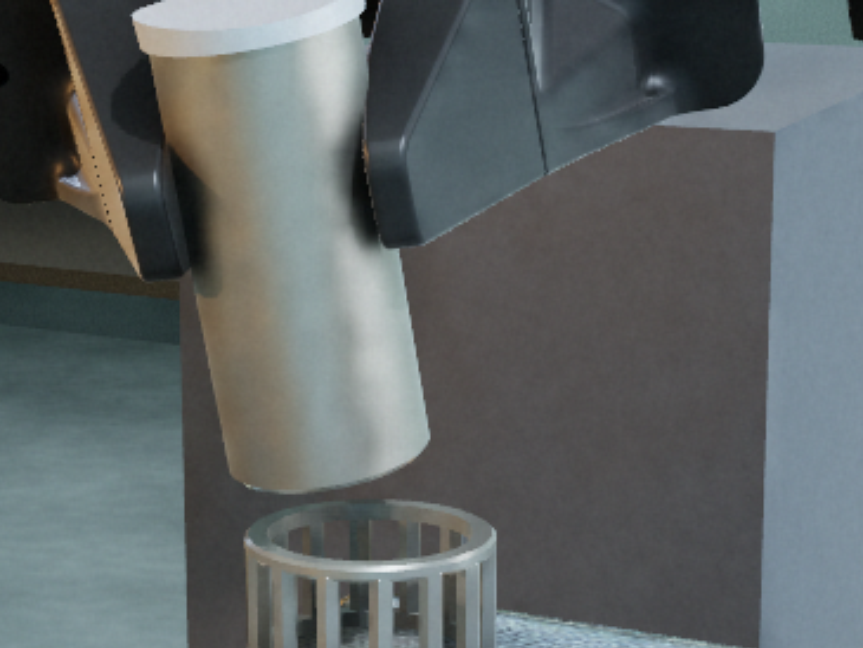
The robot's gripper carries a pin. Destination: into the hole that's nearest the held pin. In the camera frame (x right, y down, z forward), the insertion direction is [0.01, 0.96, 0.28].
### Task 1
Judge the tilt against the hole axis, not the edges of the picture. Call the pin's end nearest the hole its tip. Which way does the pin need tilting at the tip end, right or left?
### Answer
Left
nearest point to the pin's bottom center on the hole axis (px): (369, 457)
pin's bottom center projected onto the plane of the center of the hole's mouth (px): (331, 531)
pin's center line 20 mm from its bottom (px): (294, 262)
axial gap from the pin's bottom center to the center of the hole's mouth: 7 mm
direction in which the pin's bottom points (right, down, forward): [0.17, 0.92, 0.36]
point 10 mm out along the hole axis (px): (369, 433)
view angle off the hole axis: 74°
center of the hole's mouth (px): (370, 532)
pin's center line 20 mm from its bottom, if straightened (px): (328, 254)
